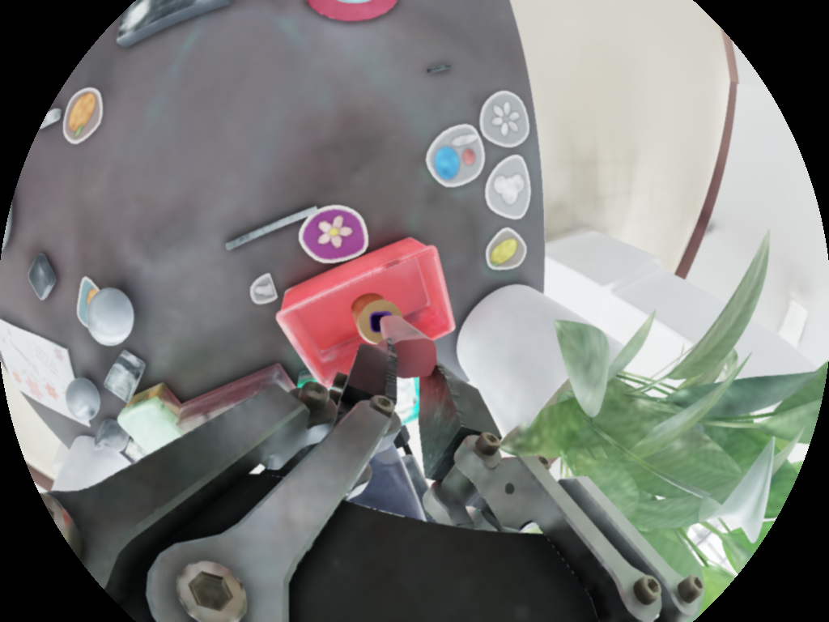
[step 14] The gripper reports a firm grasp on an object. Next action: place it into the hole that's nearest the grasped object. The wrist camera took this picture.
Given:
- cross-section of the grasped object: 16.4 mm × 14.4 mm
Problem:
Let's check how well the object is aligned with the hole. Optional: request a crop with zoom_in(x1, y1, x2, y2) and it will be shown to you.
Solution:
zoom_in(330, 270, 430, 370)
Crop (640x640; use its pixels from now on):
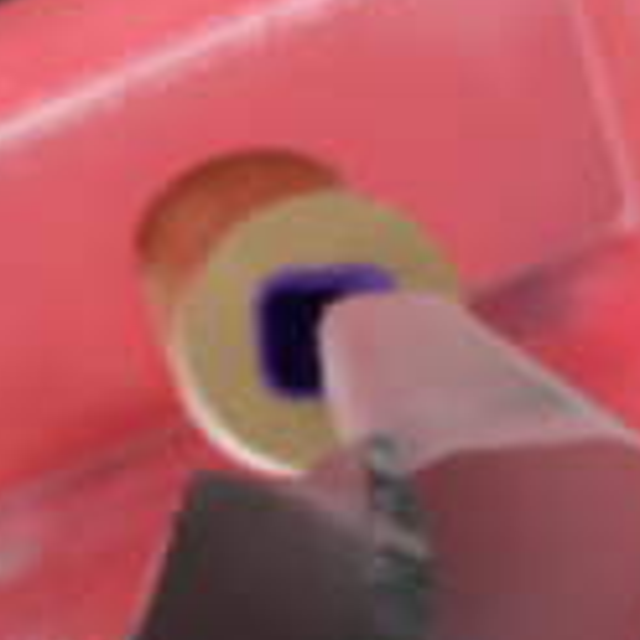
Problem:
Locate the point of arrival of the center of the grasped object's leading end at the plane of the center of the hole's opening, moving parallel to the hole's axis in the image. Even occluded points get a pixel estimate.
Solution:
(359, 360)
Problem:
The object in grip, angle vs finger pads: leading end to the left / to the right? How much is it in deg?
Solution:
Left, 0.7°
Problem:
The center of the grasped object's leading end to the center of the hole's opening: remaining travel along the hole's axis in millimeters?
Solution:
Hard to tell from nearly end-on: probably 2 to 27 mm. A side view would settle it.
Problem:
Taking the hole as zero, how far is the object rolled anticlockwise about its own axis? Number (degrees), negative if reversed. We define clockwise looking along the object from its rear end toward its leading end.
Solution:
1.0
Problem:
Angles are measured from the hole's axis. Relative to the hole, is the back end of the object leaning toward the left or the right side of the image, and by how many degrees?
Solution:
Toward the left side, 6.8 degrees
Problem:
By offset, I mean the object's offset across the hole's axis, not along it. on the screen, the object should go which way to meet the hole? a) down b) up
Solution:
b
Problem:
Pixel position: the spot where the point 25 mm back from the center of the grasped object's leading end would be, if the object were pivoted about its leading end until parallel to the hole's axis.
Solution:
(432, 337)
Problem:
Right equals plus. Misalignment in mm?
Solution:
4.1 mm
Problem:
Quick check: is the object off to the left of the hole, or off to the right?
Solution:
It's off to the right.
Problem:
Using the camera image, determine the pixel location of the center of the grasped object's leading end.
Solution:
(388, 351)
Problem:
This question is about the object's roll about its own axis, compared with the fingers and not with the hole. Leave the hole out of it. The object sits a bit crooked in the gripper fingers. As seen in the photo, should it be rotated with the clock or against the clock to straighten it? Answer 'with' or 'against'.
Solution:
with
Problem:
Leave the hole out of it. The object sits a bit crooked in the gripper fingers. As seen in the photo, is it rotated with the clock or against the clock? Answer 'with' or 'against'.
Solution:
against
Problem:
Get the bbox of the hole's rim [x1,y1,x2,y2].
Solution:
[262, 273, 395, 391]
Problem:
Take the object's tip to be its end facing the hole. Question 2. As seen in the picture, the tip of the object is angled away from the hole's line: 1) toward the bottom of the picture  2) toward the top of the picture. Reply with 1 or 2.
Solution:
2
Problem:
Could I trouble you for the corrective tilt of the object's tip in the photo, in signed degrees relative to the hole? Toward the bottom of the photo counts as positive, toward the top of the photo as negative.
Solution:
+9.5°
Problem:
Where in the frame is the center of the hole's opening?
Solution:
(328, 332)
